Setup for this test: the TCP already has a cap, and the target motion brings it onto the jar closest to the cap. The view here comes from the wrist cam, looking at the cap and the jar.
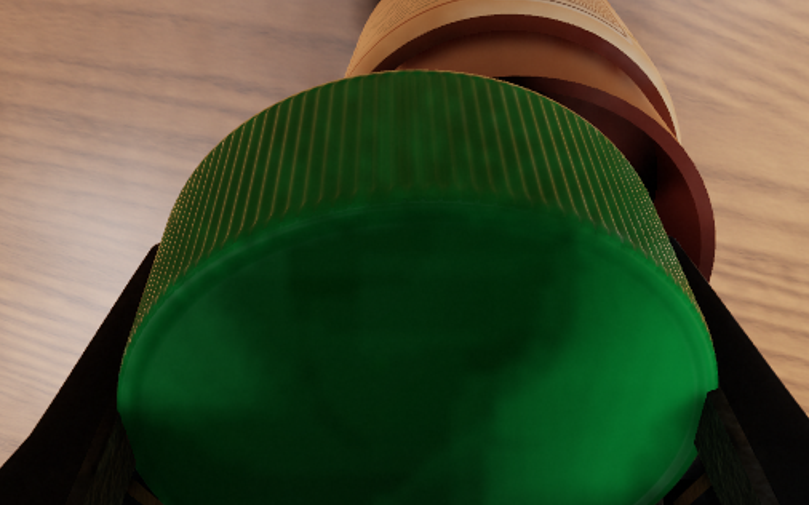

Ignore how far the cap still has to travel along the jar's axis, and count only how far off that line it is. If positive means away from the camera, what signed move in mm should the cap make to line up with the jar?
+1.1 mm
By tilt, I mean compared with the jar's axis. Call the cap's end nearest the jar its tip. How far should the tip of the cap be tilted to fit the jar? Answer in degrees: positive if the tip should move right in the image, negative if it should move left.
+4°
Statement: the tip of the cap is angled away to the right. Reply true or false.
false
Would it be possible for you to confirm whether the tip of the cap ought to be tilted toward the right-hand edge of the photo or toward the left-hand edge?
It ought to be tilted toward the right-hand edge.
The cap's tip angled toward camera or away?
toward
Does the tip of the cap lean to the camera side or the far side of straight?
It leans to the camera side, by 7°.
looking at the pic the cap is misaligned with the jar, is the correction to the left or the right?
to the right
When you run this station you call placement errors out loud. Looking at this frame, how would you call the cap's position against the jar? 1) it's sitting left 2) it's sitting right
1
